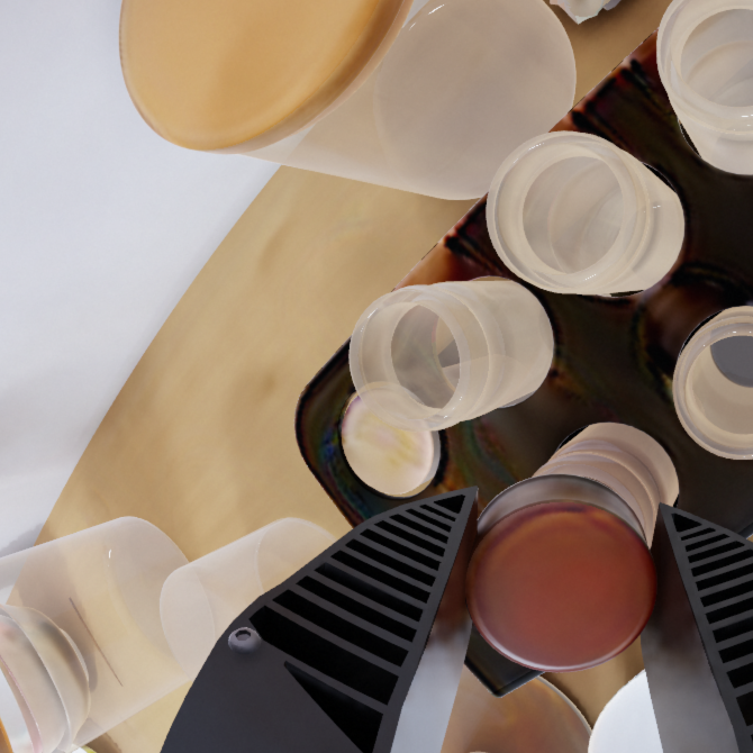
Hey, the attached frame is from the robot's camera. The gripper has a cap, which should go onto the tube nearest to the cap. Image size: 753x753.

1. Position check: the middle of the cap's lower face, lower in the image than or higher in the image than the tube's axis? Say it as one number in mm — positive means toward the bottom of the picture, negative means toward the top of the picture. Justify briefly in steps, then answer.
Leading end at (558, 558), tube at (577, 530)
Gap along the axis ≈ 12.8 mm
Pushed straight on, it lands at (578, 532)
Its miss has a component of 2.0 px toward the bottom of the picture
Scale that way ≈ 4.83 px/mm
Offset = 2.0 / 4.83 = 0.4 mm
Answer: 0.4
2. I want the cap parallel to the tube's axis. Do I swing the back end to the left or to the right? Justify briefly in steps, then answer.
Leading end at (558, 558)
10 mm back along its center line: (560, 580)
If it were straight, that would be at (539, 582)
The difference has a component of 20.1 px to the right
At about 6.06 px/mm, that's 20.1 / 6.06 = 3.3 mm
Its back end leans asin(3.3 / 10) = 19° that way, so its leading end points to the left
Answer: left
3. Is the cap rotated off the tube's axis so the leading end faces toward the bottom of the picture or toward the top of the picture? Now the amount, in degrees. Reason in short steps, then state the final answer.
Leading end at (558, 558)
10 mm back along its center line: (560, 580)
If it were straight, that would be at (539, 582)
The difference has a component of 2.7 px toward the top of the picture
At about 5.54 px/mm, that's 2.7 / 5.54 = 0.5 mm
Its back end leans asin(0.5 / 10) = 3° that way, so its leading end points toward the bottom of the picture
Answer: 3° down
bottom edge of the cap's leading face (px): (559, 636)
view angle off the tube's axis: 27°
